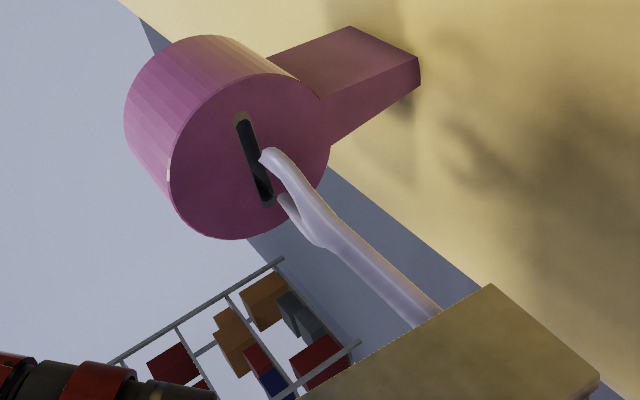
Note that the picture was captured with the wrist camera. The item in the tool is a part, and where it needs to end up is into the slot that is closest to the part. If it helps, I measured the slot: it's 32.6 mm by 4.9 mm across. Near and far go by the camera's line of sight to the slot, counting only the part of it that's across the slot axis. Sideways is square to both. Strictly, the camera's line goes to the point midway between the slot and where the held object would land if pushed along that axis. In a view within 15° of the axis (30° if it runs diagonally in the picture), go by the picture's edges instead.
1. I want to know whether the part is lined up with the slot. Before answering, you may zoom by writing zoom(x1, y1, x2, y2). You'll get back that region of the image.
zoom(180, 0, 510, 330)
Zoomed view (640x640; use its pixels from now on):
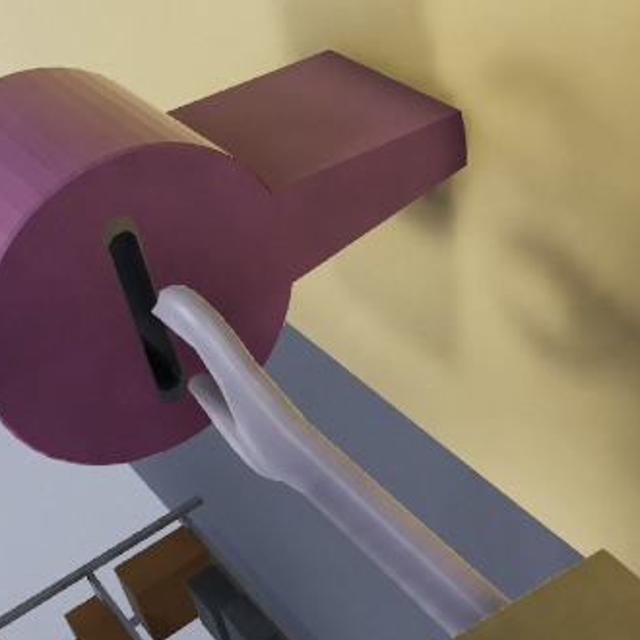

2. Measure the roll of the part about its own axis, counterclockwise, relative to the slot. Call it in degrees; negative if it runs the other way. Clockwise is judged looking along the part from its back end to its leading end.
4

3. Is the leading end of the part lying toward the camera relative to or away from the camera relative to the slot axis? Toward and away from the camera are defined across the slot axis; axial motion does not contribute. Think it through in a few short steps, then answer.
Leading end at (176, 339), slot at (147, 315)
Gap along the axis ≈ 14.6 mm
Pushed straight in, it lands at (132, 299)
Its miss has a component of 21.4 px toward the camera
Scale that way ≈ 4.88 px/mm
Offset = 21.4 / 4.88 = 4.4 mm
=> Toward

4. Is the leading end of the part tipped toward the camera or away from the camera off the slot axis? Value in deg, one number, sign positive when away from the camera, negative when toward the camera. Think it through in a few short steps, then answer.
Leading end at (176, 339)
50 mm back along its center line: (356, 506)
If it were straight, that would be at (373, 520)
The difference has a component of 20.6 px toward the camera
At about 5.0 px/mm, that's 20.6 / 5.0 = 4.1 mm
Its back end leans asin(4.1 / 50) = 5° that way, so its leading end points away from the camera
=> 5
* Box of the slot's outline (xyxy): [109, 231, 181, 390]
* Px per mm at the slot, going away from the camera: 4.8
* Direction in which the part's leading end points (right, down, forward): [-0.49, -0.43, 0.76]
